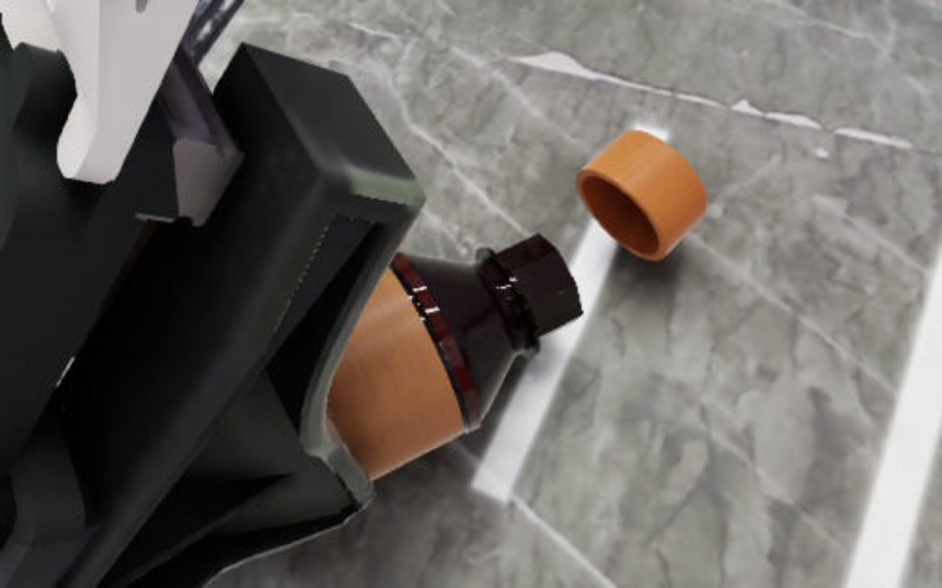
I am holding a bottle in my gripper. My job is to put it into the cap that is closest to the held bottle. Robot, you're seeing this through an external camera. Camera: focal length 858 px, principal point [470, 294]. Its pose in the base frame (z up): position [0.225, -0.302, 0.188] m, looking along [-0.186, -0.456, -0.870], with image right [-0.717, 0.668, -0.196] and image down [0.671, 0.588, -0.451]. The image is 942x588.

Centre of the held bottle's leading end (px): [557, 277]
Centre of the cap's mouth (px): [619, 215]
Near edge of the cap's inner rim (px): [634, 201]
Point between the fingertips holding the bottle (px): [347, 385]
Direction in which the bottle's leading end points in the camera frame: [0.88, -0.42, 0.22]
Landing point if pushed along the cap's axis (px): [619, 219]
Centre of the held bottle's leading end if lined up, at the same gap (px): [557, 275]
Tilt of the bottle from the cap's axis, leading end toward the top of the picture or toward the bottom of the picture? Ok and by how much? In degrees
17° down
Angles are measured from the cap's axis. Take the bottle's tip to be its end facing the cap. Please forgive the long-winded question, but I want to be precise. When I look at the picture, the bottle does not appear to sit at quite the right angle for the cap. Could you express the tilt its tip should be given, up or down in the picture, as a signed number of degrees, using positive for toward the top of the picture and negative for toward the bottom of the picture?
+17°
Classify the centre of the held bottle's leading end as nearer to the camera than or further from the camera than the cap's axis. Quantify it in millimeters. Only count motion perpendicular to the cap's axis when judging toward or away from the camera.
1.7 mm further
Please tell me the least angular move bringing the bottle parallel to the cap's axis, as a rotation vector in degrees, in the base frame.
[0, 10, 14]
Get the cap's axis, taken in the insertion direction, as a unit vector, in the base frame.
[-1.00, 0.00, 0.00]
